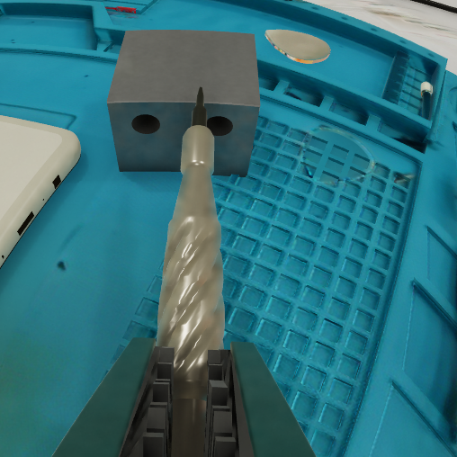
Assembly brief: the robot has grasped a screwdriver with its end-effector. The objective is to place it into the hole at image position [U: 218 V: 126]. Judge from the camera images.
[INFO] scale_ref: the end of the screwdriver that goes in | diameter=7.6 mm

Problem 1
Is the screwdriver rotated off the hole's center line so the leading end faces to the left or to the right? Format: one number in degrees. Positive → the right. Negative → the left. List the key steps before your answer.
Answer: Leading end at (200, 87)
50 mm back along its center line: (194, 242)
If it were straight, that would be at (193, 236)
The difference has a component of 0.9 px to the right
At about 4.84 px/mm, that's 0.9 / 4.84 = 0.2 mm
Its tail end leans asin(0.2 / 50) = 0° that way
Answer: 0
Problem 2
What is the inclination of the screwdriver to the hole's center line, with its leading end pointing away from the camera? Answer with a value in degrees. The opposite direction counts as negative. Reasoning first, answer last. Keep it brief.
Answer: If it were straight, the screwdriver would be seen about 38° from end-on
It's seen about 41° from end-on
Its tail end leans 41 - 38 = 3° further from the camera, so its leading end points nearer to the camera
Answer: -3
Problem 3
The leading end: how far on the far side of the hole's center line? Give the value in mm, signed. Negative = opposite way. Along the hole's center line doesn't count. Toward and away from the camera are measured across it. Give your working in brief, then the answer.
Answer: Leading end at (200, 87), hole at (218, 126)
Gap along the axis ≈ 3.0 mm
Pushed straight in, it lands at (201, 81)
Its miss has a component of 44.0 px nearer to the camera
Scale that way ≈ 2.53 px/mm
Offset = 44.0 / 2.53 = 17.4 mm
Answer: -17.4
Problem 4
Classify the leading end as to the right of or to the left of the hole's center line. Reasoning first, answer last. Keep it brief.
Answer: Leading end at (200, 87), hole at (218, 126)
Gap along the axis ≈ 3.0 mm
Pushed straight in, it lands at (201, 81)
Its miss has a component of 18.8 px to the left
Scale that way ≈ 3.59 px/mm
Offset = 18.8 / 3.59 = 5.2 mm
Answer: Left
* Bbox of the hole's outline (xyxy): [204, 116, 232, 135]
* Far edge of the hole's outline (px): (218, 135)
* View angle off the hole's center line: 43°
